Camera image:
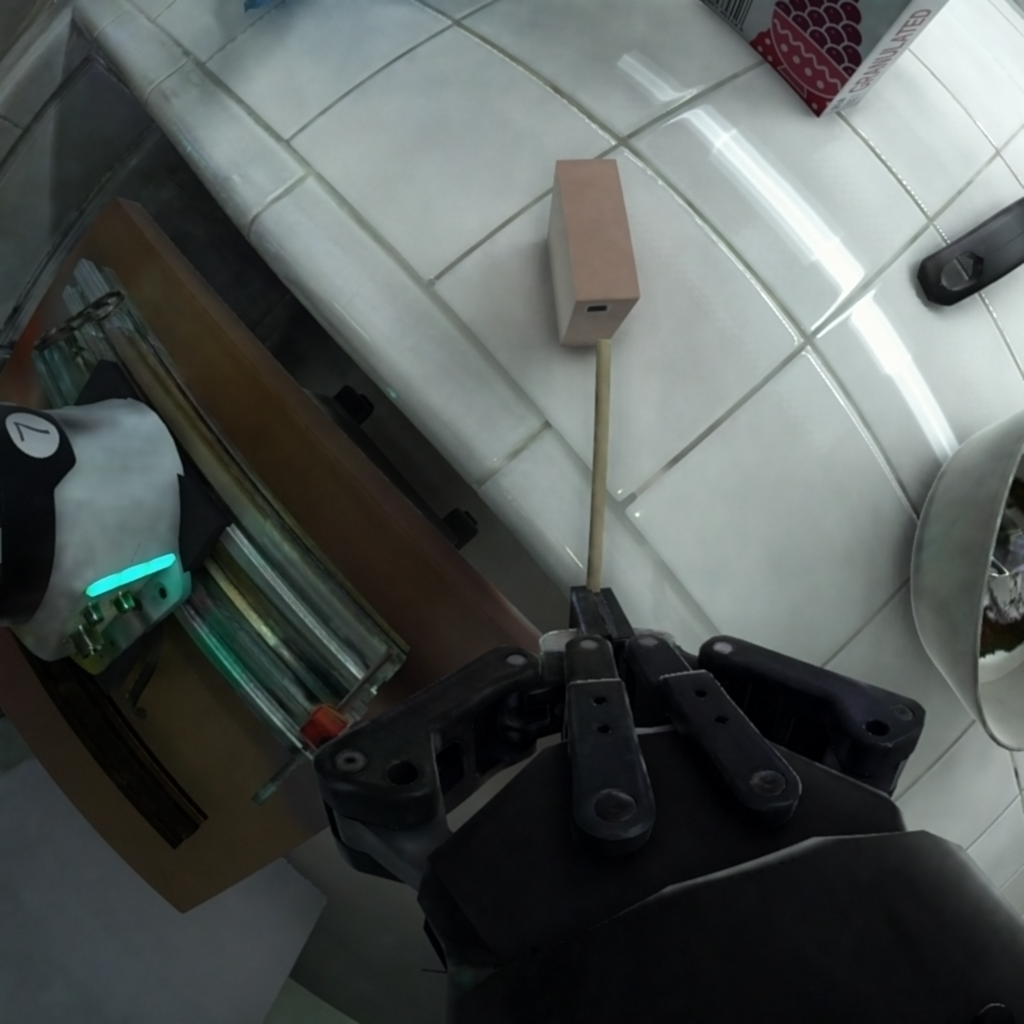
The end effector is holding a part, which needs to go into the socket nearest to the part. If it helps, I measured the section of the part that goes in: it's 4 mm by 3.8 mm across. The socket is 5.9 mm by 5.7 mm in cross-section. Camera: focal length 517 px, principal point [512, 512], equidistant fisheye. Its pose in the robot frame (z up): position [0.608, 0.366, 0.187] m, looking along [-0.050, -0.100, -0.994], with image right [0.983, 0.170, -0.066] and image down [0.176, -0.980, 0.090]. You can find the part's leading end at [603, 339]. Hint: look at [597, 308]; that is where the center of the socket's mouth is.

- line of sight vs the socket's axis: 73°
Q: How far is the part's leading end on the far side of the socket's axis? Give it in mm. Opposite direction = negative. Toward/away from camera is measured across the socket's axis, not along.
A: 0.3
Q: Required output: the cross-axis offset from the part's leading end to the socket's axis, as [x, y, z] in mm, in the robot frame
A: [-0.6, -0.2, 0.2]
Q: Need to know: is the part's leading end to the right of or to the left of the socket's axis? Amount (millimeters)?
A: right, 0.6 mm
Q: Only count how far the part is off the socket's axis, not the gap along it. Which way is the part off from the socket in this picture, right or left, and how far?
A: Right, 0.6 mm
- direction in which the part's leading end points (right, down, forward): [-0.01, -0.94, -0.35]
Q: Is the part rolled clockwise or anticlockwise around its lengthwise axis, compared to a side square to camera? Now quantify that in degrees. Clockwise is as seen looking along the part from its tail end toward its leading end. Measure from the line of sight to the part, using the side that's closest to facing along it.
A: Unclear from this view: probably between 30° clockwise and 3° anticlockwise. A closer look or another angle would help.
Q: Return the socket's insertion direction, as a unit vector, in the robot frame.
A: [-0.26, 0.96, 0.00]
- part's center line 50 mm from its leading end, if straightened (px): [621, 519]
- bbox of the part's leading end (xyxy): [596, 339, 611, 340]
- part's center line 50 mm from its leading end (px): [597, 509]
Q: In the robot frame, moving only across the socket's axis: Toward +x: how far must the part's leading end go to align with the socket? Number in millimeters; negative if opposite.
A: -0.6
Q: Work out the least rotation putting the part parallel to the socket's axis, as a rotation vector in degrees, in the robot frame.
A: [-15, -4, 6]
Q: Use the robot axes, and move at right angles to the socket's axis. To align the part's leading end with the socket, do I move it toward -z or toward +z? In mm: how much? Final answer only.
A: +z, 0.2 mm
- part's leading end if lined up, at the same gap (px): [601, 339]
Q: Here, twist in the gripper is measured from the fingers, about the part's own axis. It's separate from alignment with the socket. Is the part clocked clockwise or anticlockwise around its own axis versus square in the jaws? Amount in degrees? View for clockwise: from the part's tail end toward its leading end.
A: Hard to tell from this view: somewhere between 10° clockwise and 23° anticlockwise. I'd look again from closer, or from another side.
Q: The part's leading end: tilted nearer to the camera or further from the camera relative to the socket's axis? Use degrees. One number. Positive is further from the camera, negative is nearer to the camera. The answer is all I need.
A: -15
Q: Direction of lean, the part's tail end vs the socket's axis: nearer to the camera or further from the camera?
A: further
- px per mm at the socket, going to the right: 3.6
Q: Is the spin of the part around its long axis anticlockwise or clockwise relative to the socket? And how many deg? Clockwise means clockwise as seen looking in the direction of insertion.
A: Hard to tell from this view: probably between 10° clockwise and 23° anticlockwise. I'd look again from closer, or from another side.
